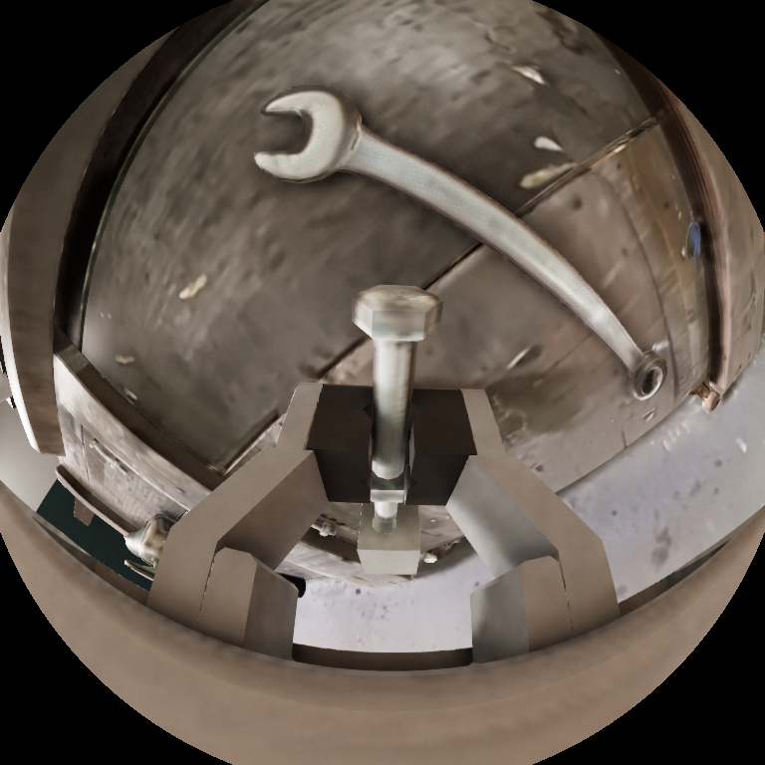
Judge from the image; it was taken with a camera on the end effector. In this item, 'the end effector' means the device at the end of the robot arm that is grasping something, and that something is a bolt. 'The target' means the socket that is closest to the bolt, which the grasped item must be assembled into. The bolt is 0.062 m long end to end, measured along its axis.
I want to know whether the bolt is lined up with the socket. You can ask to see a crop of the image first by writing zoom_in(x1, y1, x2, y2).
zoom_in(340, 450, 470, 580)
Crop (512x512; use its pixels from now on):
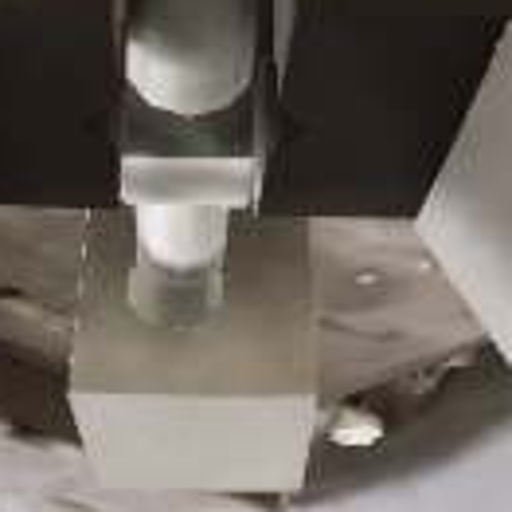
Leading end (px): (180, 255)
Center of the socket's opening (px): (175, 287)
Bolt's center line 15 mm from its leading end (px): (186, 140)
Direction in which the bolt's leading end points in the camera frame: [-0.02, 0.83, 0.56]
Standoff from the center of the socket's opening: 4 mm
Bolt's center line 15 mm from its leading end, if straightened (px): (171, 142)
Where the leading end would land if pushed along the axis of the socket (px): (181, 278)
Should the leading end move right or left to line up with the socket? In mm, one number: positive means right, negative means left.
-1
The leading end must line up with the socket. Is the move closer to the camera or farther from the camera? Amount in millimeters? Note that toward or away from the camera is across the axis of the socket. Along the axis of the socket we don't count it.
1 mm closer
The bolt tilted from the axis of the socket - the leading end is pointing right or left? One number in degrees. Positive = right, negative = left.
-4
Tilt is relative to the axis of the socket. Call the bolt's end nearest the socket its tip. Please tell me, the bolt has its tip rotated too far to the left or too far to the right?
Too far to the left.
